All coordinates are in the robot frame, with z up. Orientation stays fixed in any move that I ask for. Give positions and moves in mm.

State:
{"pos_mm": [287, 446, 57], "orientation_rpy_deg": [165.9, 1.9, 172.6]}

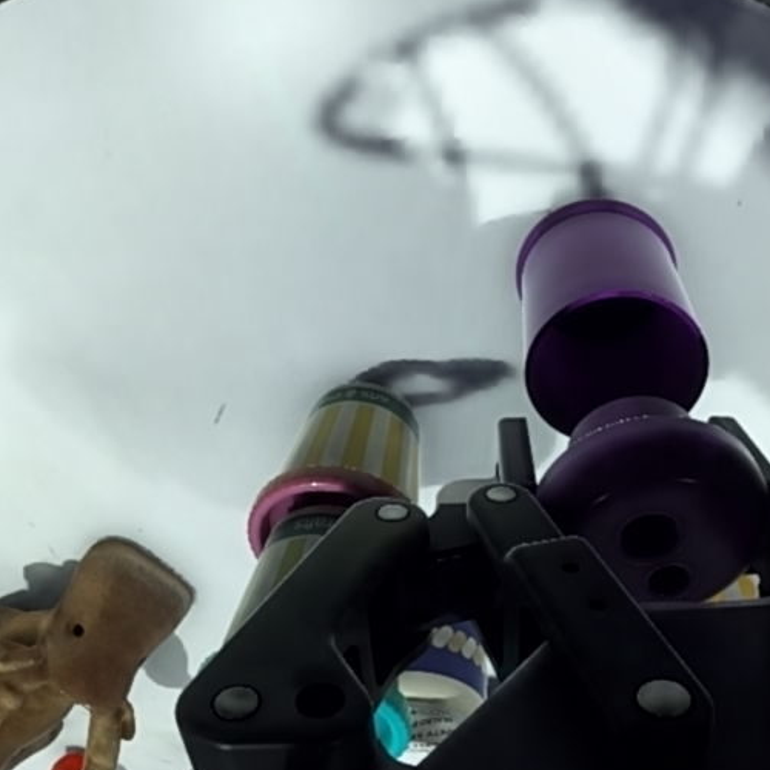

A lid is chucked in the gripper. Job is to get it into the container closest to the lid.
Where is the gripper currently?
[287, 446, 57]
